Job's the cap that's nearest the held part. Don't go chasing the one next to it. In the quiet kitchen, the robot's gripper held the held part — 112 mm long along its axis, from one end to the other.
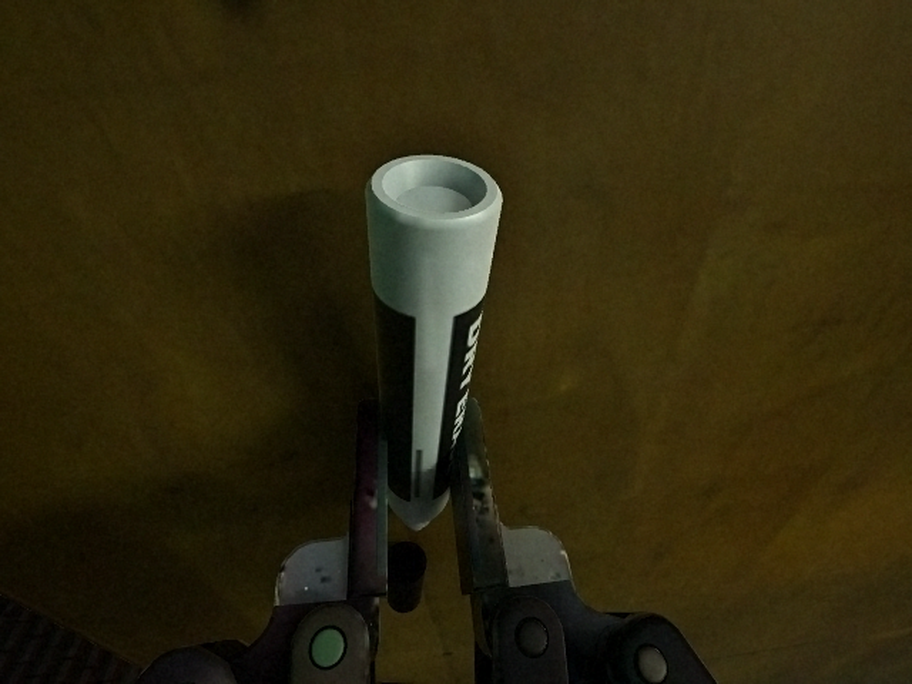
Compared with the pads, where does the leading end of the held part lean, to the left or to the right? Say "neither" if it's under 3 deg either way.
neither

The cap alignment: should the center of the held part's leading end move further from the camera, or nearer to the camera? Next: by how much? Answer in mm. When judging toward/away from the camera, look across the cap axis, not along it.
nearer, 3 mm

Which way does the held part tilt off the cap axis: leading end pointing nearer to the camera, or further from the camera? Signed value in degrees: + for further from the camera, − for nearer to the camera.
+8

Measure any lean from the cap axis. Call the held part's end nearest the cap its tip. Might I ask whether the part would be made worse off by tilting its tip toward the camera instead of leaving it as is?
No

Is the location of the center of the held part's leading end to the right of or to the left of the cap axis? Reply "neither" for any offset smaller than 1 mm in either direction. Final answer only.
right

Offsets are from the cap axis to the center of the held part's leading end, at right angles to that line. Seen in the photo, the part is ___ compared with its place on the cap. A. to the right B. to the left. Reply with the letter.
A
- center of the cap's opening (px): (405, 562)
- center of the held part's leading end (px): (416, 522)
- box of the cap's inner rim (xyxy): [387, 545, 422, 580]
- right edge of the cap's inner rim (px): (422, 562)
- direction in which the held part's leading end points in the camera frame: [-0.09, 0.67, 0.74]
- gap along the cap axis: 21 mm
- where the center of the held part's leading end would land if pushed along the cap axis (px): (414, 554)
